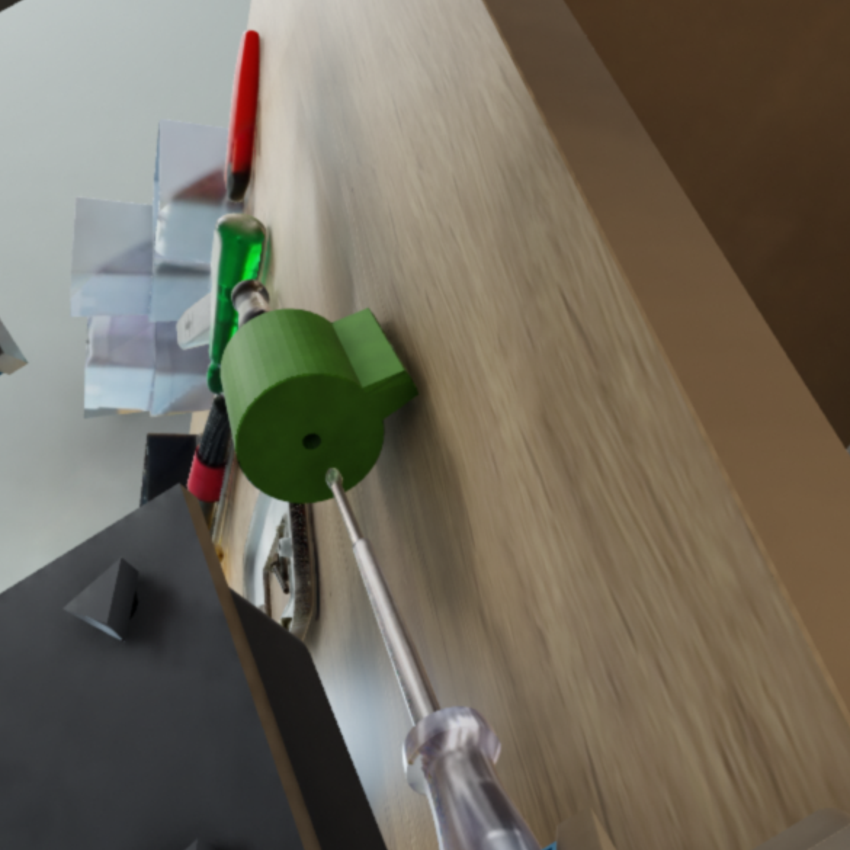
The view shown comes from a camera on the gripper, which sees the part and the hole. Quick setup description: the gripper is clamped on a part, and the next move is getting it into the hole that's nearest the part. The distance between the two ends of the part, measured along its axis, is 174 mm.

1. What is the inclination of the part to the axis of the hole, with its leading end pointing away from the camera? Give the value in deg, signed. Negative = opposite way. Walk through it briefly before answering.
If it were straight, the part would be seen about 34° from end-on
It's seen about 34° from end-on
Its tail end leans 34 - 34 = 0°
So: 0

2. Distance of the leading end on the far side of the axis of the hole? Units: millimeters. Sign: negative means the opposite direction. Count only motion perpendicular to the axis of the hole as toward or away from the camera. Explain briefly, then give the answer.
Leading end at (332, 472), hole at (311, 441)
Gap along the axis ≈ 11.9 mm
Pushed straight in, it lands at (323, 449)
Its miss has a component of 11.8 px farther from the camera
Scale that way ≈ 3.12 px/mm
Offset = 11.8 / 3.12 = 3.8 mm
So: 3.8

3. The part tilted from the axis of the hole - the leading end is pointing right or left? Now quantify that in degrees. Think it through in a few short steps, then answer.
Leading end at (332, 472)
50 mm back along its center line: (378, 593)
If it were straight, that would be at (375, 592)
The difference has a component of 3.4 px right
At about 4.61 px/mm, that's 3.4 / 4.61 = 0.7 mm
Its tail end leans asin(0.7 / 50) = 1° that way, so its leading end points left
So: 1° left
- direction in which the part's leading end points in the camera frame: [-0.29, -0.48, 0.83]
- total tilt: 1°
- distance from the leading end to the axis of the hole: 4.4 mm
